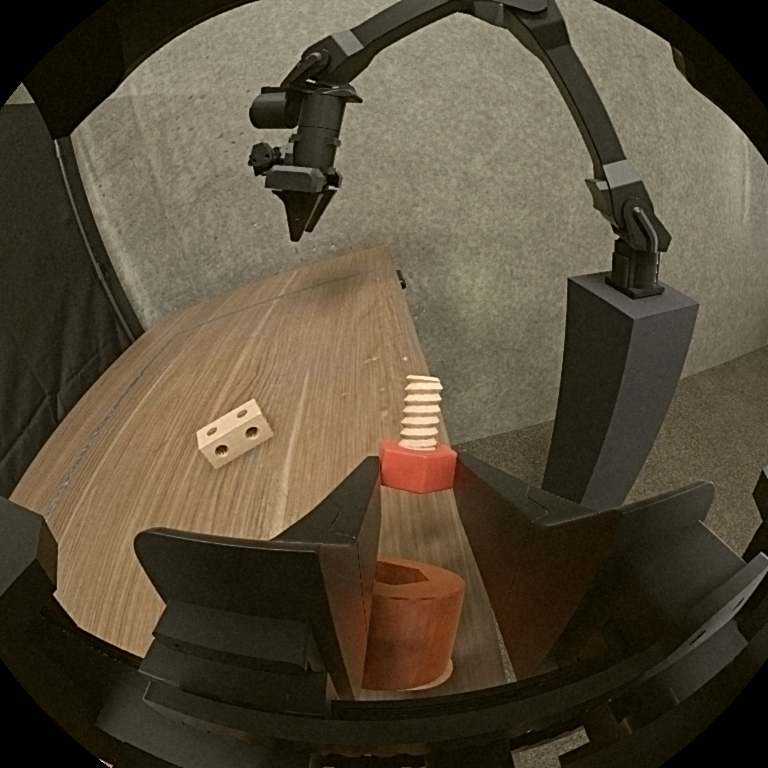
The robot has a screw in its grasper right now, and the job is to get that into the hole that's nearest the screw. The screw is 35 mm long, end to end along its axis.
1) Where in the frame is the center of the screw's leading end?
[413, 481]
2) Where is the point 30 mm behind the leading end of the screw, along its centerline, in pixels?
[423, 392]
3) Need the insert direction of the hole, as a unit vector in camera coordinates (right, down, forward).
[-0.15, 0.94, -0.31]
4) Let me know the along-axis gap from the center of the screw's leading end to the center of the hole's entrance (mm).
33.7 mm
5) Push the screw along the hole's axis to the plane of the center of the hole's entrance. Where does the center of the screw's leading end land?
[398, 577]
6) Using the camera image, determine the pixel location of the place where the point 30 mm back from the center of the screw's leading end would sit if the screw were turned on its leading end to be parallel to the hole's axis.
[424, 397]
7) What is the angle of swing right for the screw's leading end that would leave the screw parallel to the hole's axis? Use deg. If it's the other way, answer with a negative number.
-1
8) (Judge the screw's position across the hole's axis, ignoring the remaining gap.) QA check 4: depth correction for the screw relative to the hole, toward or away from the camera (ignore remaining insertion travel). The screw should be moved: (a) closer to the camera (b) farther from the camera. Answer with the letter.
b
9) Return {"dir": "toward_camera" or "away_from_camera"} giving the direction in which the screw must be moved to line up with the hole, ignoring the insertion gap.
{"dir": "away_from_camera"}
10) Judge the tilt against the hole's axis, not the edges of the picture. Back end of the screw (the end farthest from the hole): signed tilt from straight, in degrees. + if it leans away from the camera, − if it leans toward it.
-18°
